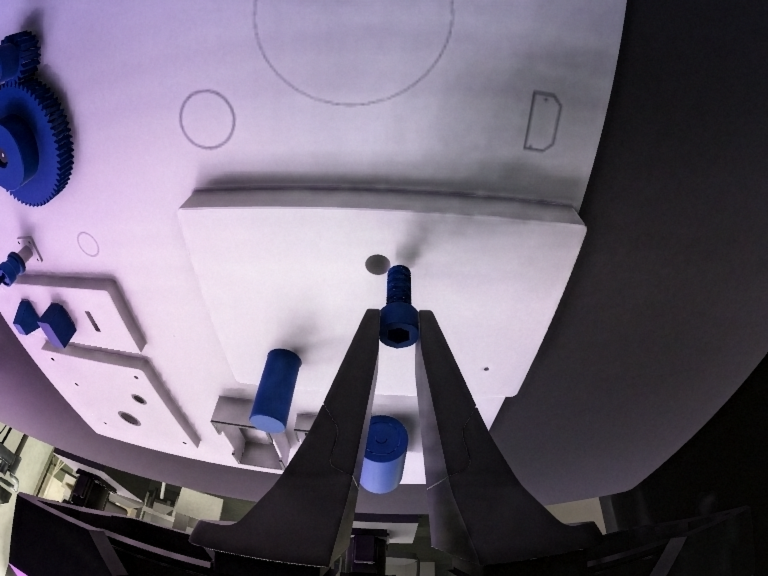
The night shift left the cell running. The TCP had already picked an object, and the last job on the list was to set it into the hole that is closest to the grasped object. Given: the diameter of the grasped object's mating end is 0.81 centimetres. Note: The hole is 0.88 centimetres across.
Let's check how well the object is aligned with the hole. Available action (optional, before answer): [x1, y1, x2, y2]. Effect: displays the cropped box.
[340, 240, 450, 350]
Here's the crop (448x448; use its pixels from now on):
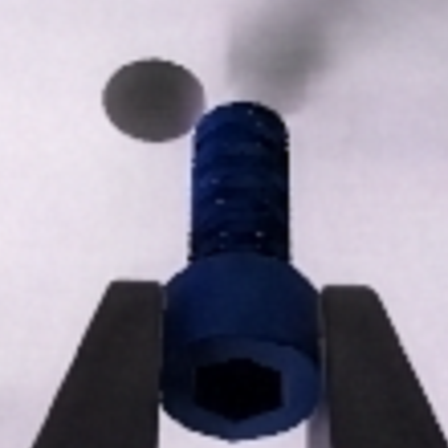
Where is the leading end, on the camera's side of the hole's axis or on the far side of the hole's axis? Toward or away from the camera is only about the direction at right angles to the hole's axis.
camera's side
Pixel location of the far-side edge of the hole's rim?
(153, 142)
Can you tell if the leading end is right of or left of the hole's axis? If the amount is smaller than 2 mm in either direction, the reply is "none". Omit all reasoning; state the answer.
right
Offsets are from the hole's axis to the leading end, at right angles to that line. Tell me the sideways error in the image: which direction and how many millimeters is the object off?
Right, 7.6 mm
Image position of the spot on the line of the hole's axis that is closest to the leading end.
(151, 135)
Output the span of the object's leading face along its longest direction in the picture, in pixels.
96 px
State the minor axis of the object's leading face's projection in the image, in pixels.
72 px
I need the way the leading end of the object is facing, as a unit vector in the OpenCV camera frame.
[0.03, -0.69, 0.73]
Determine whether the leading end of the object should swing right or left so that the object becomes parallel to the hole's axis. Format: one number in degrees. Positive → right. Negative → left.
0
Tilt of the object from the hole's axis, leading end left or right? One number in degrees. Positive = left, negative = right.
0
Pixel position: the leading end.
(240, 133)
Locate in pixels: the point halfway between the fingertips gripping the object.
(222, 314)
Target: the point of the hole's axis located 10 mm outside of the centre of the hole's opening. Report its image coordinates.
(148, 173)
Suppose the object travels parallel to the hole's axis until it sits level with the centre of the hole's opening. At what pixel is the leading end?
(241, 99)
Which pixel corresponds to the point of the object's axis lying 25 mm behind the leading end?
(239, 355)
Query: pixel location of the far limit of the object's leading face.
(238, 168)
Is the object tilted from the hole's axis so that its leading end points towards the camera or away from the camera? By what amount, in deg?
towards, 3°
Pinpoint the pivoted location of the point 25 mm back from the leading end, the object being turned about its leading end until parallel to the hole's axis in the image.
(238, 342)
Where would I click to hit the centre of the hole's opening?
(154, 101)
